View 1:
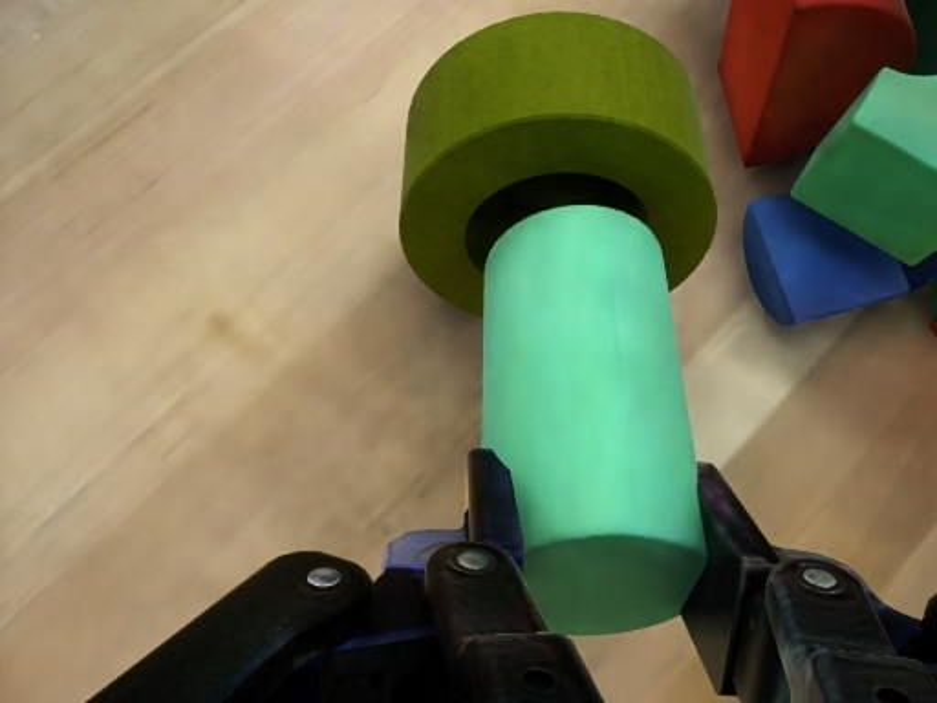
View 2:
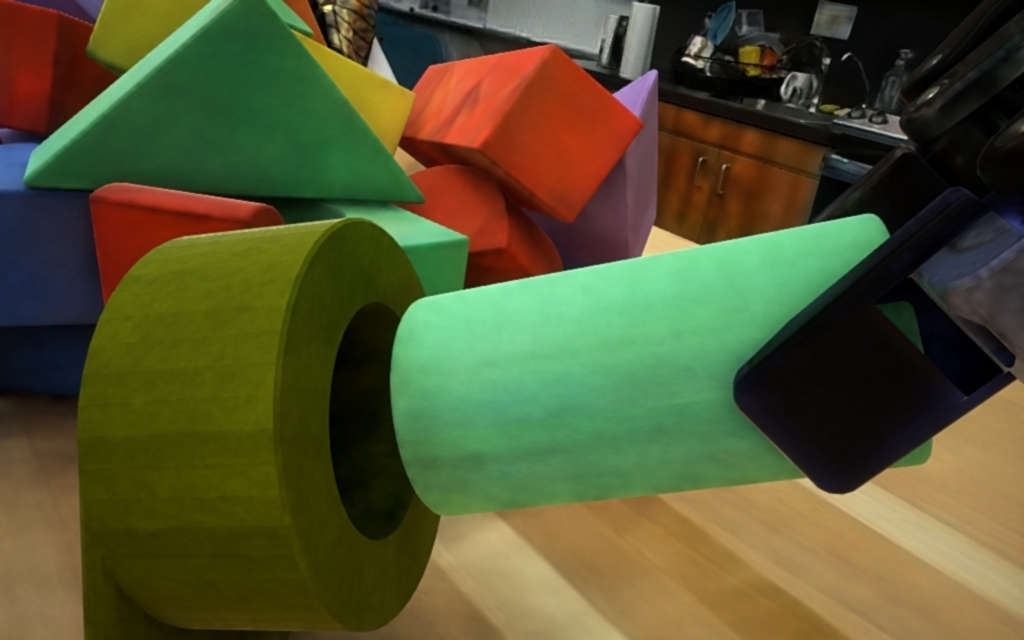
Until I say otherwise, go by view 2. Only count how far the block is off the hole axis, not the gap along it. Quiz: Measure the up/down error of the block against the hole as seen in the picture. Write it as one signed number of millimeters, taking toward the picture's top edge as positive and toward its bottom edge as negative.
+1.7 mm
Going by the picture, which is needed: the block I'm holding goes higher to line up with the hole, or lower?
lower
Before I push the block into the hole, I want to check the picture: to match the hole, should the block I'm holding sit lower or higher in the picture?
lower
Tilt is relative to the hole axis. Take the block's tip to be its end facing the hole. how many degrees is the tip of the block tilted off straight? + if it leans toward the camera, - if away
-3°
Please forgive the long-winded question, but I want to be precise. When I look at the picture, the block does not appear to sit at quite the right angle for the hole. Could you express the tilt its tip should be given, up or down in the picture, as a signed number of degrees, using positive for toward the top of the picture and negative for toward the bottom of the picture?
+5°
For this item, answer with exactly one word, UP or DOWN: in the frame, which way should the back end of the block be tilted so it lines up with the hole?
DOWN
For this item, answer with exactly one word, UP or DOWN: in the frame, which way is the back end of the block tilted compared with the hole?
UP
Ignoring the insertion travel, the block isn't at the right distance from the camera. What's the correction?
Bring it closer to the camera.
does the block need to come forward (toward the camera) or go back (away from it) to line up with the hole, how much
forward, 2.5 mm
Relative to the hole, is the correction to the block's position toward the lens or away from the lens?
Toward the lens
